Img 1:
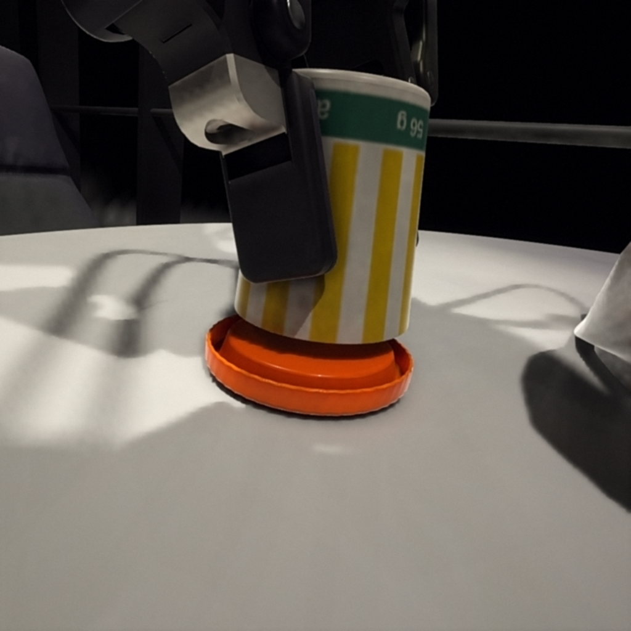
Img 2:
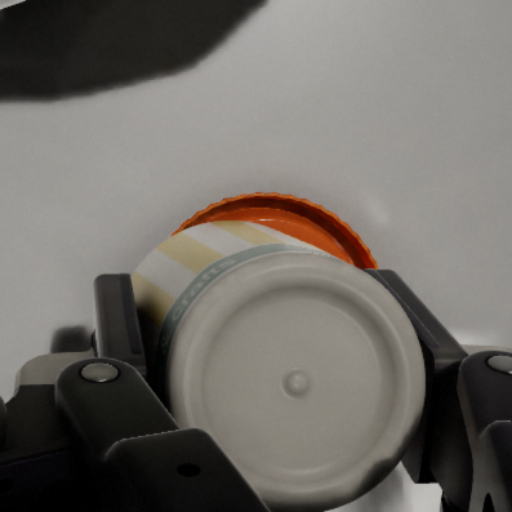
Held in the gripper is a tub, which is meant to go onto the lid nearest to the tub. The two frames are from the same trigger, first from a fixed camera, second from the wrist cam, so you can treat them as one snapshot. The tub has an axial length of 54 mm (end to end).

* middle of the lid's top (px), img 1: (311, 337)
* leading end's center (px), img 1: (321, 310)
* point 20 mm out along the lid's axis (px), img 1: (322, 259)
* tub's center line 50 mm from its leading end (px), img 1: (346, 107)
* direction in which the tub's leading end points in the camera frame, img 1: [-0.11, 0.94, 0.32]
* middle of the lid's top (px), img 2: (267, 318)
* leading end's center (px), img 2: (229, 336)
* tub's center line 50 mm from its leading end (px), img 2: (293, 380)
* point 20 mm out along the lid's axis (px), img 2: (289, 328)
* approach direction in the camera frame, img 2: [-0.05, 0.03, 1.00]
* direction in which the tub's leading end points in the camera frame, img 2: [-0.07, 0.01, 1.00]
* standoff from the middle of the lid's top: 4.7 mm
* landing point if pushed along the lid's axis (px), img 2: (226, 333)
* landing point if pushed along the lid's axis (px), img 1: (319, 326)
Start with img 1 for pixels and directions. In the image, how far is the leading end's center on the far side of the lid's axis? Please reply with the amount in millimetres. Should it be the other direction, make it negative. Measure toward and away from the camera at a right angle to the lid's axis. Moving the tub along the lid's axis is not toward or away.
+8.9
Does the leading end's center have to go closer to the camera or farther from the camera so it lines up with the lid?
closer
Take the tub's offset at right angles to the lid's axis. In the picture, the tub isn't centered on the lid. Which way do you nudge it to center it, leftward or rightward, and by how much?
Leftward, 1.6 mm
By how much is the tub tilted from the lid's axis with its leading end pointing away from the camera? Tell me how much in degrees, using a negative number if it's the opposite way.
+0.4
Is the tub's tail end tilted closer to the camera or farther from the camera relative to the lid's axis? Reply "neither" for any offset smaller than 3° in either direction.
neither
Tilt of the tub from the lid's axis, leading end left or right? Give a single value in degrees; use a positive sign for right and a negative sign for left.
+1.3
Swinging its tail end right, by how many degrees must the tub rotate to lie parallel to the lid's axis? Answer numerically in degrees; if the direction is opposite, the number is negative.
+1.3
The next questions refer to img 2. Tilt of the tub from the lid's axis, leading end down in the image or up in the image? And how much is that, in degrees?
up, 0.9°
